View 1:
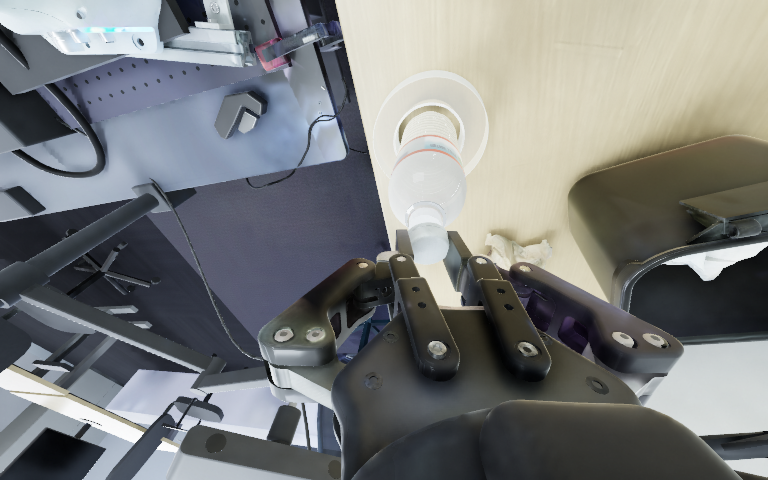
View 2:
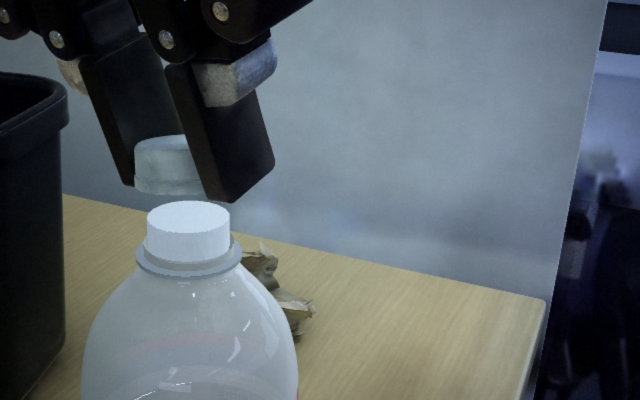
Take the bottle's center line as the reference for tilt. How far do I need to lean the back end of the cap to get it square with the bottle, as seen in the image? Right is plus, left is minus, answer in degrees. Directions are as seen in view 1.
-7.5°
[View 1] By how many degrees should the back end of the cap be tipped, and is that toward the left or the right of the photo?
7.5°, toward the left.
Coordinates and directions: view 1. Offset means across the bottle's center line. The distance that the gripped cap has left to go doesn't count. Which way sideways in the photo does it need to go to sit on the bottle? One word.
left
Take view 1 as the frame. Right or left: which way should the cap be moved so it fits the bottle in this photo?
left
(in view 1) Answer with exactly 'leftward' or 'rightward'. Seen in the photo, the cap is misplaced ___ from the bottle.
rightward
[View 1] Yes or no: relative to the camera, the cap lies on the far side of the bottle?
Yes
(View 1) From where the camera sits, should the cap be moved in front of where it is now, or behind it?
in front
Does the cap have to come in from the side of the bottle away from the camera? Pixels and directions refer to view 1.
Yes
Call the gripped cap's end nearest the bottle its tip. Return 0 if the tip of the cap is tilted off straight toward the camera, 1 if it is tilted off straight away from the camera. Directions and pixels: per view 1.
0
